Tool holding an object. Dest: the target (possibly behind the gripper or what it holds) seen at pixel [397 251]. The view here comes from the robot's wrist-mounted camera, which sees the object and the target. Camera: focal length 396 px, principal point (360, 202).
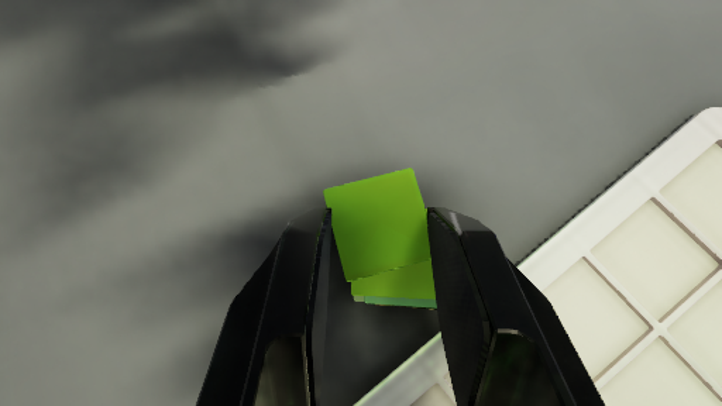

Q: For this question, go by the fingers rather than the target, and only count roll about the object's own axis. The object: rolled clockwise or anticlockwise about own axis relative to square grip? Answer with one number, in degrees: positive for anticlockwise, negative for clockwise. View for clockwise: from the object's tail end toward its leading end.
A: 17.0
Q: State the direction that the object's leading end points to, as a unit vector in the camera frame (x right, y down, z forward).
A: [-0.03, 0.23, 0.97]
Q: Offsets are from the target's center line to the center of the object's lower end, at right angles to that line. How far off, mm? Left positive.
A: 5.0 mm
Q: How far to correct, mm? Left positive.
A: -5.0 mm
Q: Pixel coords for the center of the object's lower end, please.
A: (379, 224)
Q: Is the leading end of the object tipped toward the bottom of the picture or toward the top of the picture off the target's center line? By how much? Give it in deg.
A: Unclear from this view: probably between 13.0 deg up and 18.0 deg down. I'd look again from closer, or from another side.
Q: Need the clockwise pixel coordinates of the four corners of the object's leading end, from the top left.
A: (323, 192), (410, 170), (437, 257), (346, 282)
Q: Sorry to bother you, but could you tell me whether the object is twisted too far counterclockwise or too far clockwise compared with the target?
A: Counterclockwise
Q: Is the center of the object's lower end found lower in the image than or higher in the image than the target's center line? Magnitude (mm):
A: higher, 7.0 mm
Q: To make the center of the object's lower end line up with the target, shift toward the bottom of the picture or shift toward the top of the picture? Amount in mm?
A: down, 7.0 mm
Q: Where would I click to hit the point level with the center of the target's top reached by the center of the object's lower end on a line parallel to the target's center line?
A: (380, 228)
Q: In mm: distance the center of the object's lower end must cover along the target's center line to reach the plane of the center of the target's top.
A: Unclear from nearly end-on: probably 3 to 16 mm. A side view would help.
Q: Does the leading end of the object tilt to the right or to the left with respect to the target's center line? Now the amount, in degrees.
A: Hard to tell from this view: somewhere between 16.0 deg left and 15.0 deg right. I'd look again from closer, or from another side.
